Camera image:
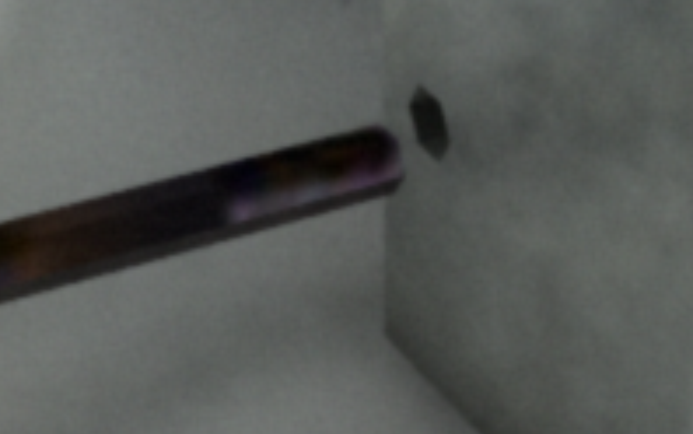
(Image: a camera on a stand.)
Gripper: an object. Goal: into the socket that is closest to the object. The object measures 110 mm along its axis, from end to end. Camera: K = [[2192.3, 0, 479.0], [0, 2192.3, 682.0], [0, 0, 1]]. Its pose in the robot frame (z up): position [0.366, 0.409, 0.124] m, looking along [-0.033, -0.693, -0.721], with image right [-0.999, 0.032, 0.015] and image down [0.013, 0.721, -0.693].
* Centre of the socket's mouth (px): x=429, y=123
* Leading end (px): x=387, y=158
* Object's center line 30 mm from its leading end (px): x=35, y=253
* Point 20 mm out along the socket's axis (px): x=204, y=199
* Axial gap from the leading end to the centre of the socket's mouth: 4.1 mm
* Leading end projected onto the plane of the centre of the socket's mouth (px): x=431, y=143
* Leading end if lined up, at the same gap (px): x=385, y=138

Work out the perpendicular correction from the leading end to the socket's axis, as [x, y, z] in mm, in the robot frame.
[0.2, -0.3, 1.6]

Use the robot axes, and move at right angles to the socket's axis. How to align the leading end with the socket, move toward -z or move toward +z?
+z

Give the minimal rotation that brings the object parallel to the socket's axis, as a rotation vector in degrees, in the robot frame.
[-2, 3, 0]

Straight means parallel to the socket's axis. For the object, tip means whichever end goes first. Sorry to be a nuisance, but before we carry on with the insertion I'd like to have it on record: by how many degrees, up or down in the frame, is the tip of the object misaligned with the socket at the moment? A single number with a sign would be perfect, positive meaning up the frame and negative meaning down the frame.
-3°

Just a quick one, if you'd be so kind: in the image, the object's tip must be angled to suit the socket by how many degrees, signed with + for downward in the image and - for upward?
-3°

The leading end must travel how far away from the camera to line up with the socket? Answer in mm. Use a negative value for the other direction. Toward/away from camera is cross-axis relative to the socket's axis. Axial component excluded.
-0.7
